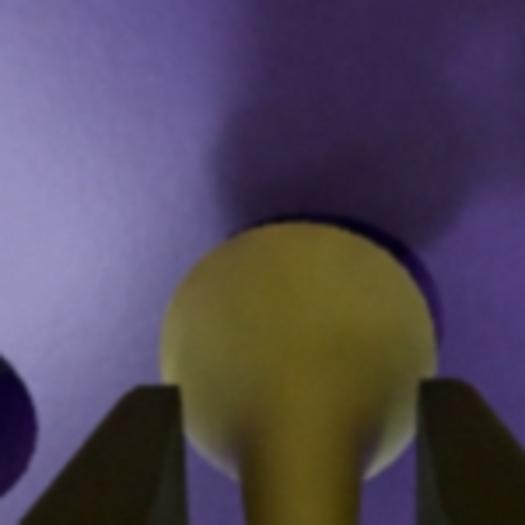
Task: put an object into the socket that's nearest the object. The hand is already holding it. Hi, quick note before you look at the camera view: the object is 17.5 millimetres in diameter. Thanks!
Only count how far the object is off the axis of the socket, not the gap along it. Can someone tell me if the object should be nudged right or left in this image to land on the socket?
It should be nudged right.
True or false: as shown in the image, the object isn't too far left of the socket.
False
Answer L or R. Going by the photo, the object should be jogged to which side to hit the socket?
R
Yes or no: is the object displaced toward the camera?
Yes
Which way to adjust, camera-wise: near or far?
Far.
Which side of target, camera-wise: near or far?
Near.
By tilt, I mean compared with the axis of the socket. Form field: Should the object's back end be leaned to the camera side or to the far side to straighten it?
The back end should be leaned 2.6° to the far side.
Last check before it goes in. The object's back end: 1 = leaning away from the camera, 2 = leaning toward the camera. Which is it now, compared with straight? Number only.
2
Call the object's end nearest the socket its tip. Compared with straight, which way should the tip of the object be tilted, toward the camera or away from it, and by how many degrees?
Toward the camera, 2.6°
